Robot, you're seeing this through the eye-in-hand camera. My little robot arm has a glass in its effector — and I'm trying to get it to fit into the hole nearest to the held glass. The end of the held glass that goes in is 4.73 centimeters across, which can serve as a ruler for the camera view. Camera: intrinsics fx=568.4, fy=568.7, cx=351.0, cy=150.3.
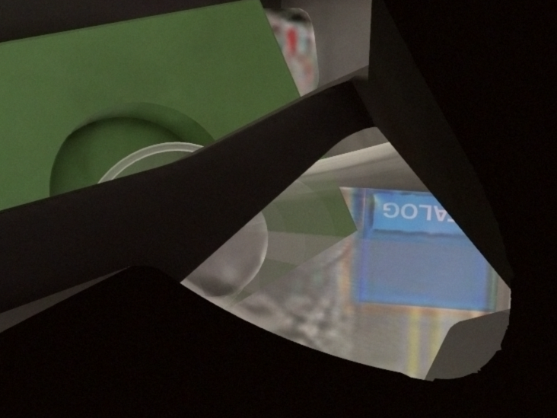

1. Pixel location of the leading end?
(177, 234)
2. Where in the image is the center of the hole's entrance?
(150, 189)
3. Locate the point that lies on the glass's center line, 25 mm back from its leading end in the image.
(214, 240)
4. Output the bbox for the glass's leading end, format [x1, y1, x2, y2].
[77, 142, 261, 328]
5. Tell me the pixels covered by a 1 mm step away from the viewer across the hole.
3.6
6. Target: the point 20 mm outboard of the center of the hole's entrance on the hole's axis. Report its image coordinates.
(179, 175)
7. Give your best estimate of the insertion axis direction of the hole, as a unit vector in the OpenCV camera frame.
[-0.62, 0.23, 0.75]
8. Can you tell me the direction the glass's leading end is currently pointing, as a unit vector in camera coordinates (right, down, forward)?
[-0.58, 0.06, 0.81]
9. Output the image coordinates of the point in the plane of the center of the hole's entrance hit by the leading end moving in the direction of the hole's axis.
(163, 238)
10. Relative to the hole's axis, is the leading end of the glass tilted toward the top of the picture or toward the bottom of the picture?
up
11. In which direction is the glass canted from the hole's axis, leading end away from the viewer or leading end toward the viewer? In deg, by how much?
7° away
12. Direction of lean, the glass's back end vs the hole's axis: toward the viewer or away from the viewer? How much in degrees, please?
7° toward
